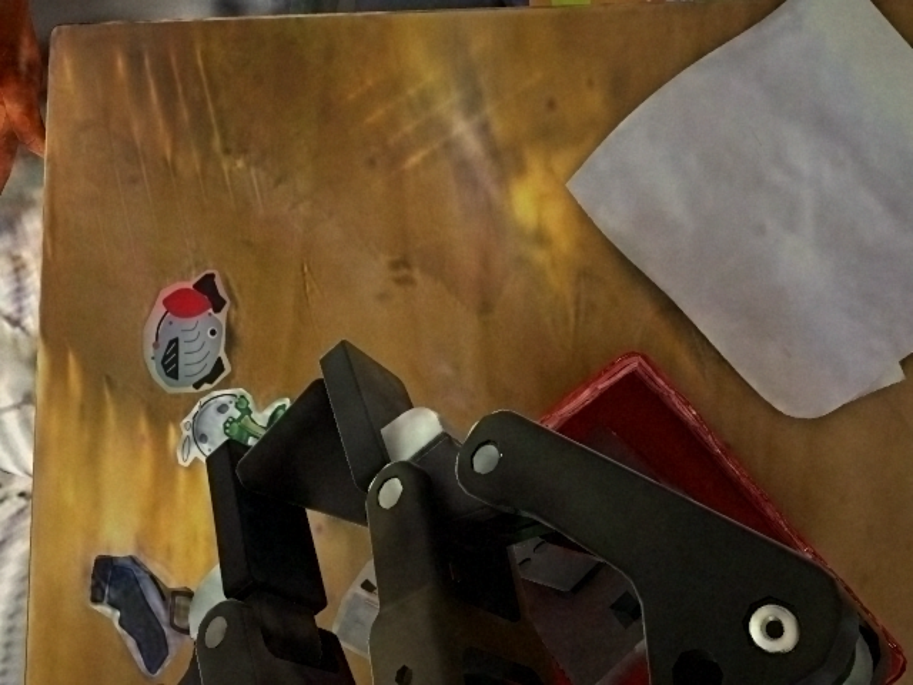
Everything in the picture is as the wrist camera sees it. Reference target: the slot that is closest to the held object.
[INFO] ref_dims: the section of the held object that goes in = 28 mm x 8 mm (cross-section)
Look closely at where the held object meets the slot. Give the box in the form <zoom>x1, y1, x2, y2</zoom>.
<zoom>520, 470, 700, 650</zoom>
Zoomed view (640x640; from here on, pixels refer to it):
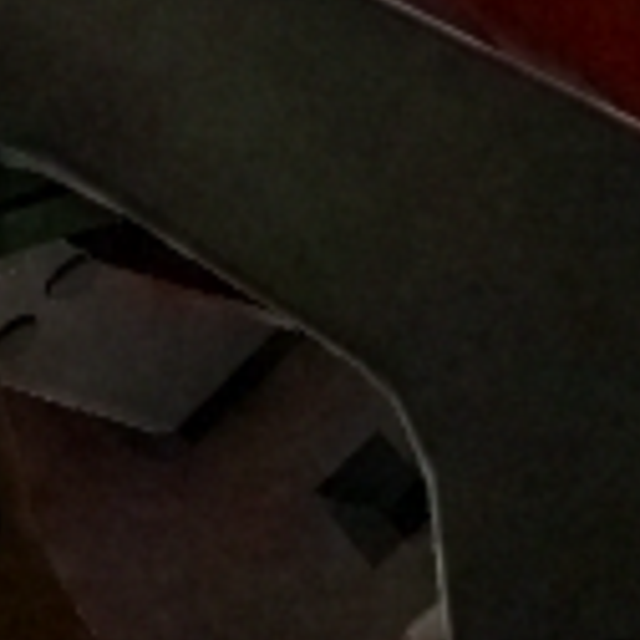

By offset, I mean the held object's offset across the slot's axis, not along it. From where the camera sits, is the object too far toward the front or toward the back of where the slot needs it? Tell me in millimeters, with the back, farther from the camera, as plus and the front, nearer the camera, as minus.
-3 mm

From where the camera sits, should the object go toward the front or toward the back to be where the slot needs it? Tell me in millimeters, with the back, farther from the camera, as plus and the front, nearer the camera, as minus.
+3 mm

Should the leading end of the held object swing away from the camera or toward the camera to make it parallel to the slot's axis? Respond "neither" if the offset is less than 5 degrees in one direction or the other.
neither

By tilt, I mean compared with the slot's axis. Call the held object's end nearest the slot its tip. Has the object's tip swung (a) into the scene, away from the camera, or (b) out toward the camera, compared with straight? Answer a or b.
b
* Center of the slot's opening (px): (229, 321)
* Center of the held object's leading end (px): (240, 323)
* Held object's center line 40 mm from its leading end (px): (70, 251)
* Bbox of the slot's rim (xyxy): [92, 180, 370, 463]
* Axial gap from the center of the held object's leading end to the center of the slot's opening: 4 mm
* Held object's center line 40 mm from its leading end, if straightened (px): (86, 261)
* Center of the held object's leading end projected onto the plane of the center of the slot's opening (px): (253, 328)
